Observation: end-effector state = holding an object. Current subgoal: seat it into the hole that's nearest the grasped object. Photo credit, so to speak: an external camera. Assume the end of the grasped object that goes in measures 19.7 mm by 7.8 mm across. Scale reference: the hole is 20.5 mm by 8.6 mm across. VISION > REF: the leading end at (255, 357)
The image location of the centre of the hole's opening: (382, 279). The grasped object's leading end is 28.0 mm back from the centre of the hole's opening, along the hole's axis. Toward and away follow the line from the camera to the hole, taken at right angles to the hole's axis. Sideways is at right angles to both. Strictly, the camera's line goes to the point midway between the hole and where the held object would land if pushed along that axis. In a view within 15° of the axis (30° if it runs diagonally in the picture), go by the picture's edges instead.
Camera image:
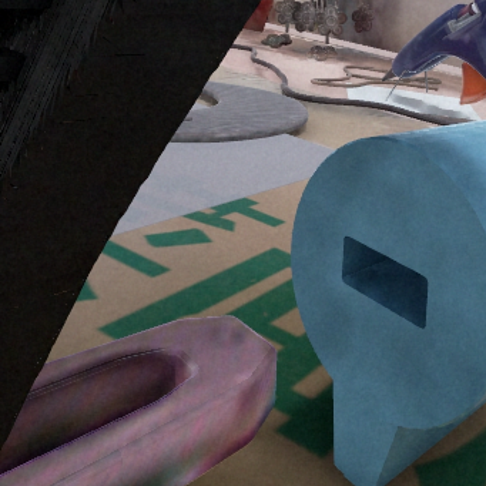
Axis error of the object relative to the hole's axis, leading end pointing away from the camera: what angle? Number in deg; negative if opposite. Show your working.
Leading end at (255, 357)
20 mm back along its center line: (93, 431)
If it were straight, that would be at (96, 430)
The difference has a component of 3.5 px further from the camera
At about 4.32 px/mm, that's 3.5 / 4.32 = 0.8 mm
Its back end leans asin(0.8 / 20) = 2° that way, so its leading end points nearer to the camera
Answer: -2
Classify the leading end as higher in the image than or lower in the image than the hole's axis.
lower
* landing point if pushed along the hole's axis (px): (395, 292)
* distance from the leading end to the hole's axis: 3.3 mm
